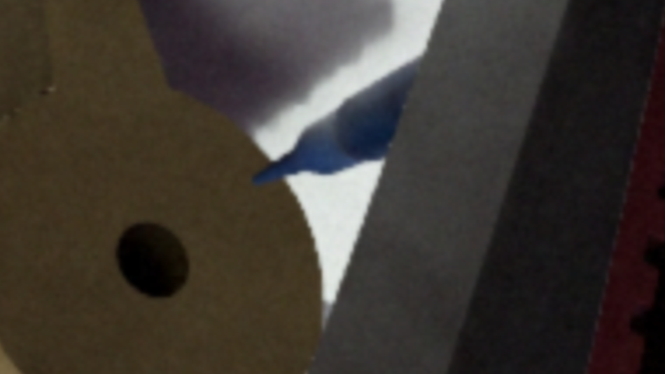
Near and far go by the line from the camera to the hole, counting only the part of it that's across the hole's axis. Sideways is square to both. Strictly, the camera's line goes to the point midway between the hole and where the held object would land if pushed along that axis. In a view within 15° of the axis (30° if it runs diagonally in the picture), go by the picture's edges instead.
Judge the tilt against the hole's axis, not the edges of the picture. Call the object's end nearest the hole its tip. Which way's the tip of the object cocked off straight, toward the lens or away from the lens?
Away
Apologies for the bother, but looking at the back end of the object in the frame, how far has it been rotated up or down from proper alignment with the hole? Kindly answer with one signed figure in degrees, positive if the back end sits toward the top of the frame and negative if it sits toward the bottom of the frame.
-4.1°
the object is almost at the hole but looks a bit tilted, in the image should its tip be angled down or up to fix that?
its tip should be angled down.
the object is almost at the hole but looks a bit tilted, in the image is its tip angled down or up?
its tip is angled up.
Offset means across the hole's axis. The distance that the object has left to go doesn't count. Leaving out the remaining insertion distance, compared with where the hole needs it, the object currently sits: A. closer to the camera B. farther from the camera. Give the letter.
B
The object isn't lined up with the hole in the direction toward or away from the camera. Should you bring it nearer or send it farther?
Nearer
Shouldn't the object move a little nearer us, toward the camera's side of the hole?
Yes
